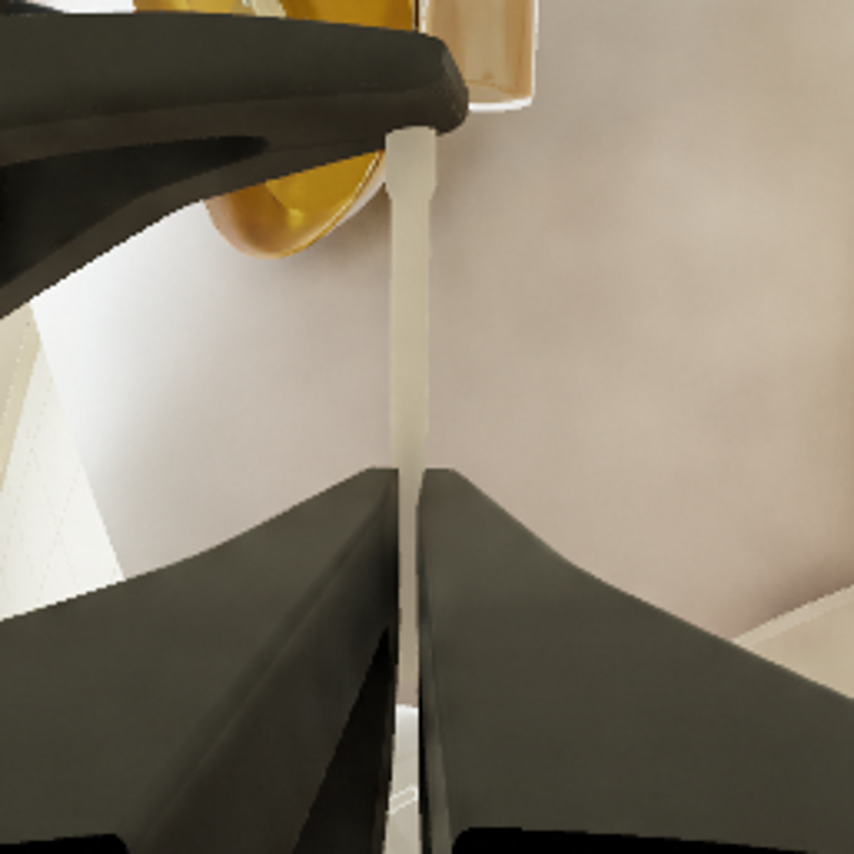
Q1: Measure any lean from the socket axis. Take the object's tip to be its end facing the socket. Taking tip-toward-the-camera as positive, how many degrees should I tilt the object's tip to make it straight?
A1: -10 degrees
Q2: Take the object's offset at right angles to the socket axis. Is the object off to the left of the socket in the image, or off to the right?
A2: It's off to the left.
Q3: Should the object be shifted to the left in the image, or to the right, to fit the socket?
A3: It should be shifted to the right.
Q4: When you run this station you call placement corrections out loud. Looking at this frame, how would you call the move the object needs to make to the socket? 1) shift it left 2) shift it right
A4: 2
